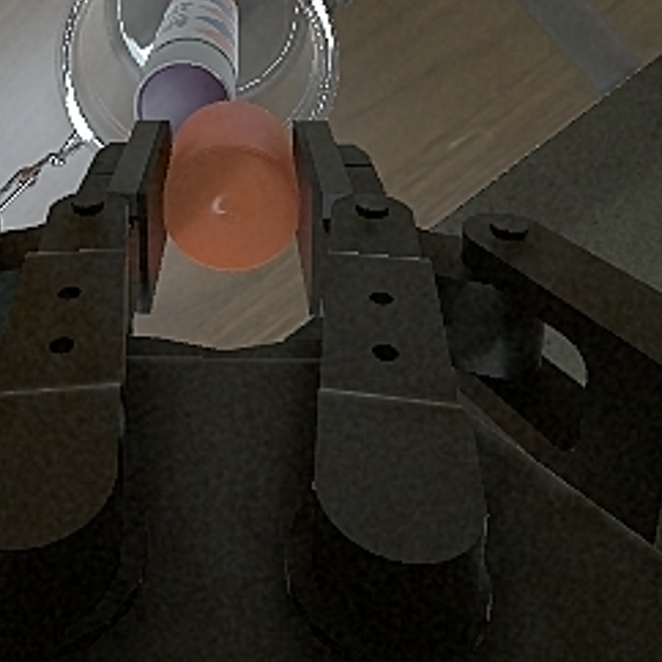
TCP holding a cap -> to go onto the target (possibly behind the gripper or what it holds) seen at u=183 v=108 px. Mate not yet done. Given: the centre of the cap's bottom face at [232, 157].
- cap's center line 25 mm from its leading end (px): [230, 212]
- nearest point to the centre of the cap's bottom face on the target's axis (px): [177, 137]
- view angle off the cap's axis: 24.3°
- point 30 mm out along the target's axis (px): [172, 158]

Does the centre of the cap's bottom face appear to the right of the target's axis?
yes
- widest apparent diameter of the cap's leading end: 122 px
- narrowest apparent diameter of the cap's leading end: 112 px

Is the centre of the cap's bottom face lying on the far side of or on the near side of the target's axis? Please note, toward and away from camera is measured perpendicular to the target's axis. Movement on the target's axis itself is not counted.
far side

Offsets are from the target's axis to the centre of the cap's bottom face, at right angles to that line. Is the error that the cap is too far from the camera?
Yes
